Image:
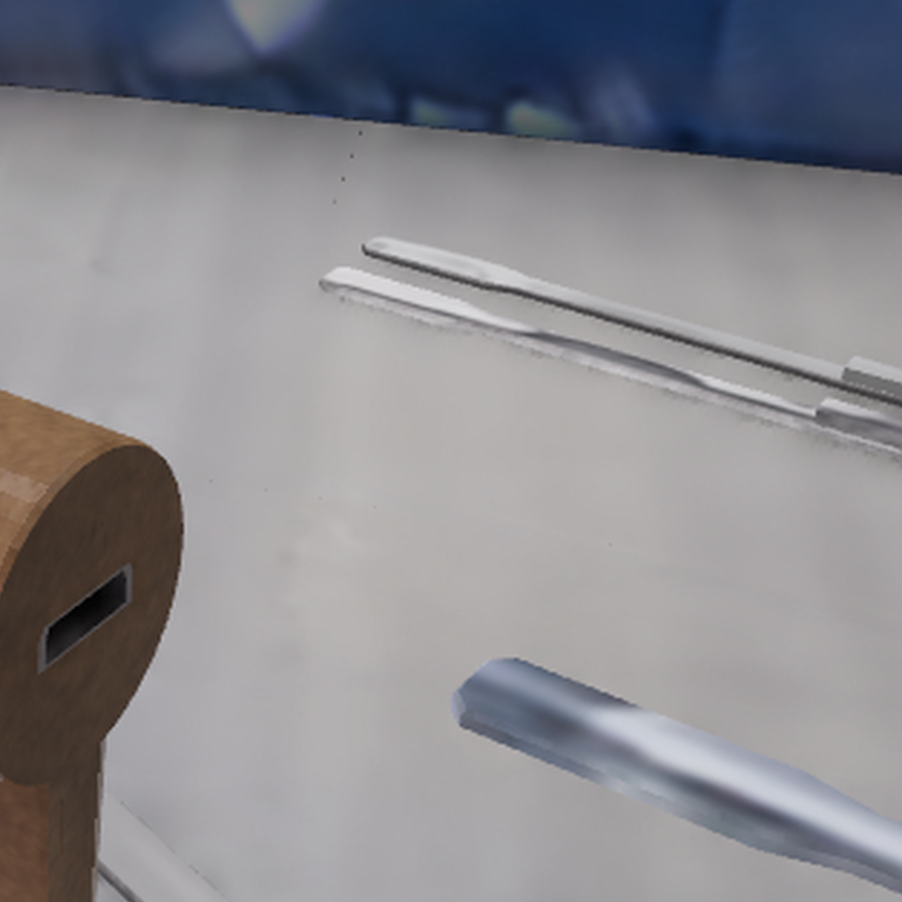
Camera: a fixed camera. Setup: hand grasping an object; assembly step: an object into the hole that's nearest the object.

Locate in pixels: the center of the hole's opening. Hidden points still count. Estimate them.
(86, 615)
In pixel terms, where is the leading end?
(468, 681)
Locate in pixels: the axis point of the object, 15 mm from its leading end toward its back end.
(714, 780)
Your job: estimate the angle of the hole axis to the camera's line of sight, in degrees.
63°
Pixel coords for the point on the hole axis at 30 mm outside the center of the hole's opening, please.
(505, 794)
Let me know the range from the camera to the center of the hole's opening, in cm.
15.1 cm
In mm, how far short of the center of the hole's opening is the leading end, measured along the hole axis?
25.5 mm
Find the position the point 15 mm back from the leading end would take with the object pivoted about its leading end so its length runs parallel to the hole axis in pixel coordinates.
(714, 779)
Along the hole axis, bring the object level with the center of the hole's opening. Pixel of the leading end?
(117, 541)
